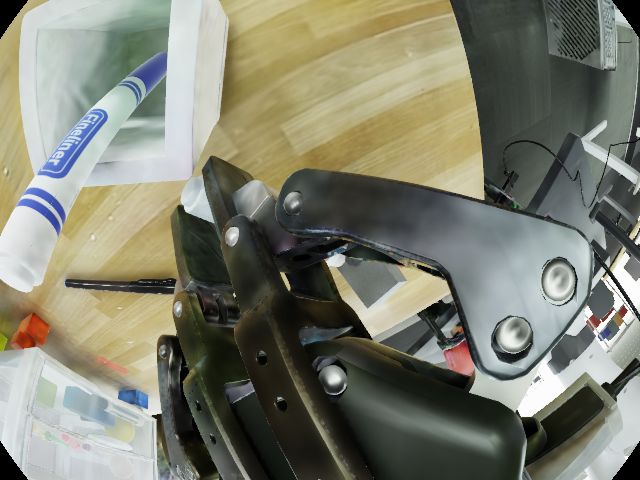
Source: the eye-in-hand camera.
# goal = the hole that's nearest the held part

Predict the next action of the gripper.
Tilt the held part's back end 9° toward the bottom of the picture and 5° to the near side, pivoting on its leading end. Move the held part 3.6 mm toward the top of the picture. Then push it straight in.
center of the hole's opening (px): (353, 257)
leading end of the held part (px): (343, 261)
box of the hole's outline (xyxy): [345, 247, 362, 266]
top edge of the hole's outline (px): (354, 247)
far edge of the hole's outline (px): (345, 256)
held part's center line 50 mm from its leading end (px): (294, 239)
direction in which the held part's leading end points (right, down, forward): [0.57, 0.29, 0.77]
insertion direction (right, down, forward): [0.52, 0.12, 0.84]
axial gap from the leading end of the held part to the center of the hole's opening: 14.1 mm
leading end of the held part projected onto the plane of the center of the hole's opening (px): (352, 262)
